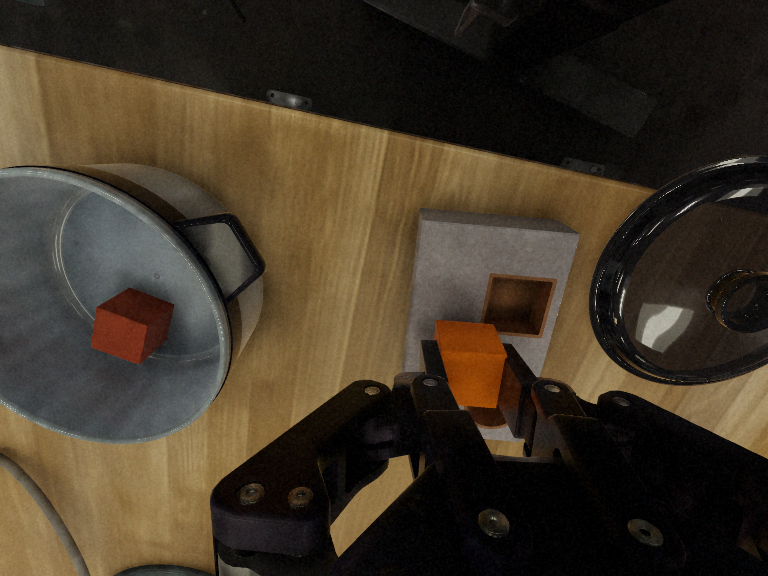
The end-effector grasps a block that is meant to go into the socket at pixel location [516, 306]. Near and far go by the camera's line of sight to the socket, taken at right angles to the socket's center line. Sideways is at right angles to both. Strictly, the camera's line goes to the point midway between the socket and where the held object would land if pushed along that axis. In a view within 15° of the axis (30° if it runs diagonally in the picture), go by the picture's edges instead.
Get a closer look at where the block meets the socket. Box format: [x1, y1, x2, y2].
[360, 170, 640, 450]
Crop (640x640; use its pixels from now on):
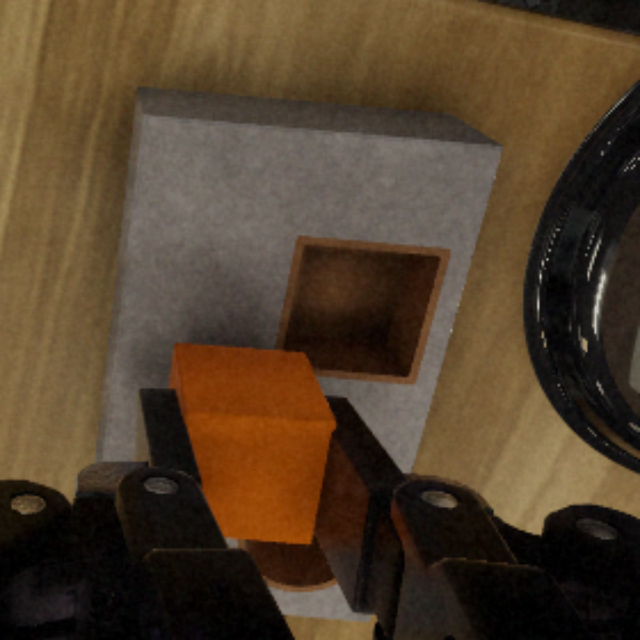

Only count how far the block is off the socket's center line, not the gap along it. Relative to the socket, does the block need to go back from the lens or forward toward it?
Forward toward the lens, 3 mm.

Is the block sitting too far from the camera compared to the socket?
Yes

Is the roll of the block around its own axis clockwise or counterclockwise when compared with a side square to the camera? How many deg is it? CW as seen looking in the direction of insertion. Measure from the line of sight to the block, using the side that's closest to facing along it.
20 degrees clockwise
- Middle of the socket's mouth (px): [358, 312]
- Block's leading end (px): [230, 403]
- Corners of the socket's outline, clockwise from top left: [304, 244], [441, 256], [408, 377], [279, 365]
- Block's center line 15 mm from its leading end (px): [241, 445]
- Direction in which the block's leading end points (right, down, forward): [0.05, -0.38, 0.92]
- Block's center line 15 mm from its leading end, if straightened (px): [241, 446]
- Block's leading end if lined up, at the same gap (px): [371, 334]
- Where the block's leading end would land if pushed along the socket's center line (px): [224, 379]
